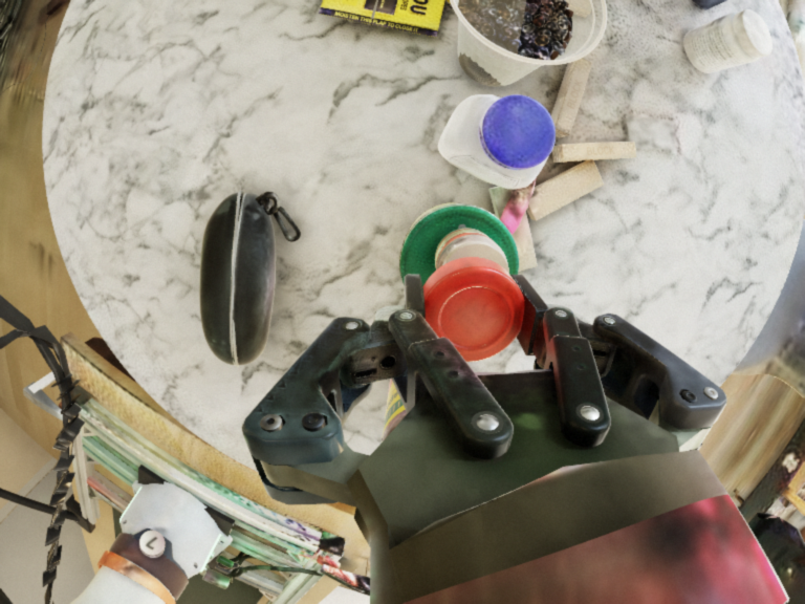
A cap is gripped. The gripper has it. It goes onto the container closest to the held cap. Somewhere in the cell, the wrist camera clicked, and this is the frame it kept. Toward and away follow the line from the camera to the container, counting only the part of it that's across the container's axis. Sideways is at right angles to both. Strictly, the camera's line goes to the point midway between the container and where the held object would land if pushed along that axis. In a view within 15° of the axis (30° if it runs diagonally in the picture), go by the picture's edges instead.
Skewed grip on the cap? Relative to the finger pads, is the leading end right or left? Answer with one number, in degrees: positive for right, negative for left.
1
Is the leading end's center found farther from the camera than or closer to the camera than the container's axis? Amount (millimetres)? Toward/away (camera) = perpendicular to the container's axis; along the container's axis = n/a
7.3 mm closer
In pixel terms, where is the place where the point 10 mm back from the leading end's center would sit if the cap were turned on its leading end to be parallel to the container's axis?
[472, 311]
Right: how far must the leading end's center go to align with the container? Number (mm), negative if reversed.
9.4
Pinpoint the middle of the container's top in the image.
[476, 277]
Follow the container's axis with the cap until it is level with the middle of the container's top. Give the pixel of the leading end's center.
[456, 274]
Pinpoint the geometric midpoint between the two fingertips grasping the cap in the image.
[462, 291]
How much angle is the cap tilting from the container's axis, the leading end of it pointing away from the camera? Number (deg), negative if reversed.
-9
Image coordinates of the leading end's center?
[468, 304]
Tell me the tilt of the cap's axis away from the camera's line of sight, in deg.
29
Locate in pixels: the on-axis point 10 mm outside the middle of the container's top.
[479, 282]
